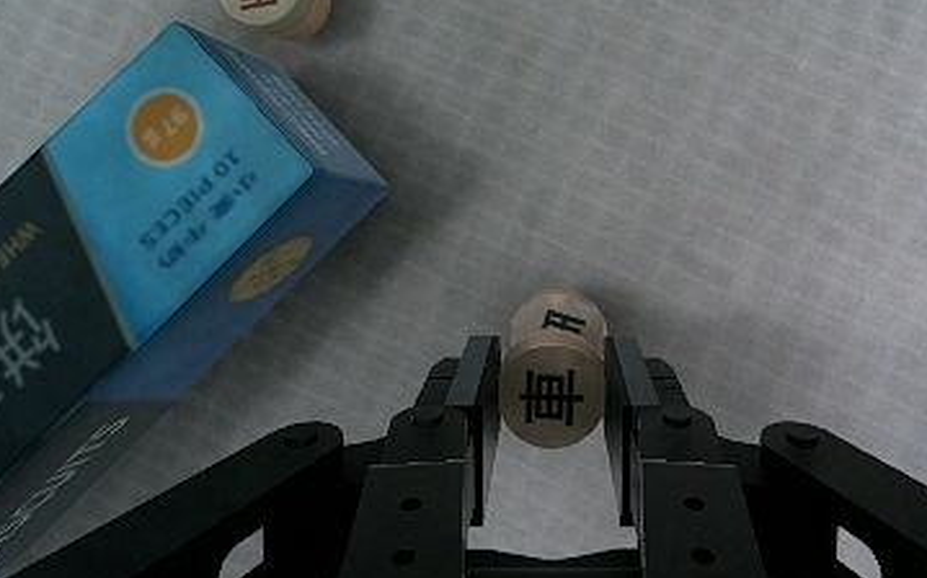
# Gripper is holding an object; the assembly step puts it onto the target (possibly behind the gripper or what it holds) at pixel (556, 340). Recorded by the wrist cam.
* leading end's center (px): (552, 377)
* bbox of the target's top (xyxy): [509, 292, 604, 389]
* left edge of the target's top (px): (509, 340)
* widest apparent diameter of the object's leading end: 105 px
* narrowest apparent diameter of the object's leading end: 100 px
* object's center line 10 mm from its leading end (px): (552, 396)
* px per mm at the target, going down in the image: 4.0

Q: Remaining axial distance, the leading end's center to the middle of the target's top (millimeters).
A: Unclear when looking along the axis: probably 2 to 21 mm. A look from the side would settle it.
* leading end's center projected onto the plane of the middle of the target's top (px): (556, 363)

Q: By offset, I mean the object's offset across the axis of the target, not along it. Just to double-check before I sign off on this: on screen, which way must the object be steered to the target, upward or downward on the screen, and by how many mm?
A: Upward, 6 mm

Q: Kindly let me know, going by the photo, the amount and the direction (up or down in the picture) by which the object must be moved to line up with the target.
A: Up, 6 mm

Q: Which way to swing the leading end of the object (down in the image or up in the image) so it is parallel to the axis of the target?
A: down

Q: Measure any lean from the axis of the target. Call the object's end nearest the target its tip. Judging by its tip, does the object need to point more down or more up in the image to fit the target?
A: down

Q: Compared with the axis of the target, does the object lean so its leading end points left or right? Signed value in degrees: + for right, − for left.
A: -4
